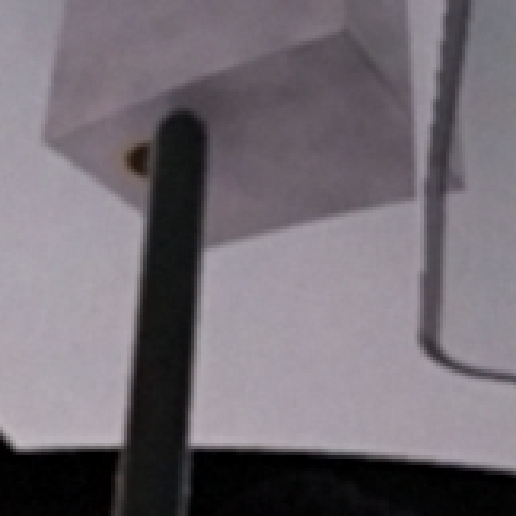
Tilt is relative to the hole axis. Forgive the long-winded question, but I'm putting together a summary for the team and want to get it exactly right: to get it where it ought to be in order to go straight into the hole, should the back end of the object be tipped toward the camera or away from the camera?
Away
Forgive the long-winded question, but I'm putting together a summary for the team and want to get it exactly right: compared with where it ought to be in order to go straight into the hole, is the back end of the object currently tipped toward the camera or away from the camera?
Toward
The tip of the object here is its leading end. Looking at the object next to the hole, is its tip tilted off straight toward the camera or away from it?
Its tip is tilted off away from the camera.
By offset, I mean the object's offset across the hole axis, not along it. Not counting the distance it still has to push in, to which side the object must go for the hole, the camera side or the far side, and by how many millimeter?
To the far side, 13.9 mm.
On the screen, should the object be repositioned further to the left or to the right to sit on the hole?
It should be repositioned further to the left.
